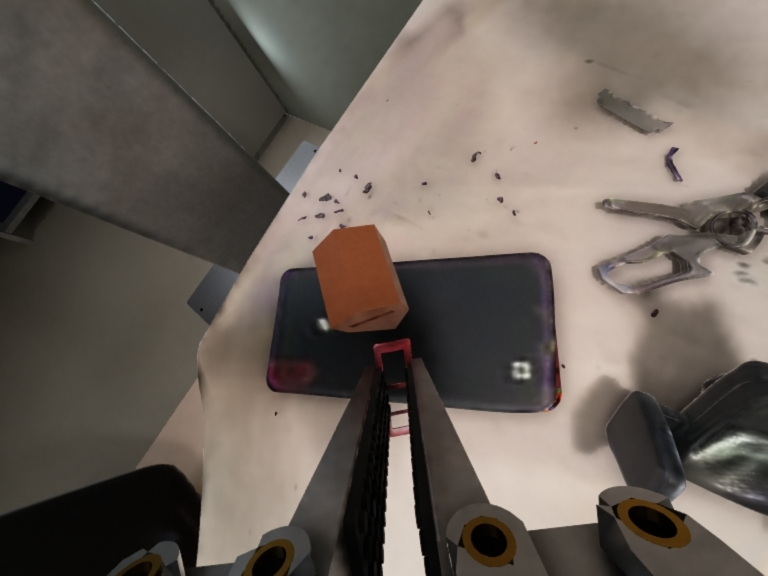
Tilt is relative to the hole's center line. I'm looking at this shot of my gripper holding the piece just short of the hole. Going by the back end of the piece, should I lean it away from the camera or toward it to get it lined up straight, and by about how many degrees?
Toward the camera, 14.0°
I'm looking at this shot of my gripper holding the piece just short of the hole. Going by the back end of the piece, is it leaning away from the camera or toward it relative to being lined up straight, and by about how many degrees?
Away from the camera, 14.0°
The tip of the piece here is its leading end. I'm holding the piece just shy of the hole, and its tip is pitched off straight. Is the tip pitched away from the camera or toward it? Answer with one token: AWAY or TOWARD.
TOWARD
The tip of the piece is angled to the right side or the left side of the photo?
It is angled to the right side.
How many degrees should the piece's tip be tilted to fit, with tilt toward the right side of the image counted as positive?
-6.3°
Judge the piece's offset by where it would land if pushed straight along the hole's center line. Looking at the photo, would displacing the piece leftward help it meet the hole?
Yes
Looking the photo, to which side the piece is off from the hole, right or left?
Right
